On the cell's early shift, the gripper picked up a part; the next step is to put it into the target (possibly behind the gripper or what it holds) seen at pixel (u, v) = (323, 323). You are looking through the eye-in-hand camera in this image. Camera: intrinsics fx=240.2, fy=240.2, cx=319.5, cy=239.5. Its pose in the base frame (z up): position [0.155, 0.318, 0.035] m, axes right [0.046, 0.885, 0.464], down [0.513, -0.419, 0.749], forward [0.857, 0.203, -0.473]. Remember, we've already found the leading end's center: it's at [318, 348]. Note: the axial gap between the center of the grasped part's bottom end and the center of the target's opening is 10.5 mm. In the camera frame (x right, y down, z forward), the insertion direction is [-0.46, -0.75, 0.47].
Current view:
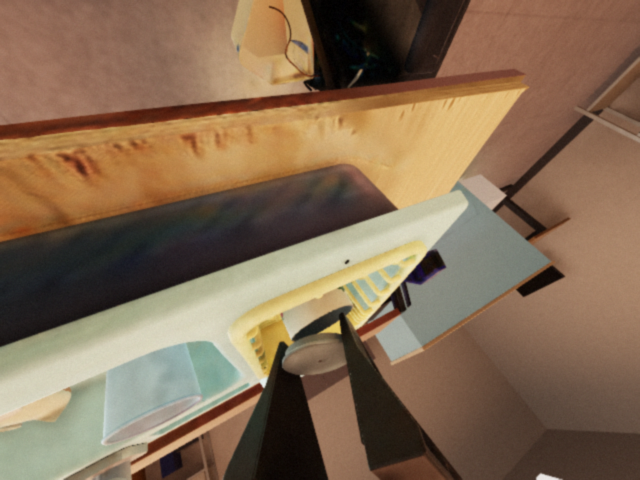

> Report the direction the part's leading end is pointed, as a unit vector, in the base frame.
[0.28, 0.27, -0.92]
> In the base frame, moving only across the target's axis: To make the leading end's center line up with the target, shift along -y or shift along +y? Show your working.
Move right ≈ 10.1 mm, along [-0.04, 1.00, 0.00]
Move to the far side ≈ -8.4 mm, along [1.00, 0.04, 0.00]
y: 10.1 × 1.0 + -8.4 × 0.04 = 9.8 mm
Answer: +y
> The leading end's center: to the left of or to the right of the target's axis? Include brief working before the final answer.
Leading end at [318, 348], target at [323, 323]
Gap along the axis ≈ 10.5 mm
Pushed straight in, it lands at [310, 333]
Its miss has a component of 15.9 px left
Scale that way ≈ 1.58 px/mm
Offset = 15.9 / 1.58 = 10.1 mm
Answer: left
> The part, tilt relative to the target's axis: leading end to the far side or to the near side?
far side
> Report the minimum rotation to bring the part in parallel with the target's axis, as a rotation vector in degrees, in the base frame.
[-16, 16, 0]
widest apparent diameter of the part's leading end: 65 px
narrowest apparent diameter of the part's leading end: 28 px
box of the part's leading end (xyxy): [285, 332, 349, 362]
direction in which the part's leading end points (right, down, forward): [-0.17, -0.66, 0.73]
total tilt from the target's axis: 23°
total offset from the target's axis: 13.1 mm
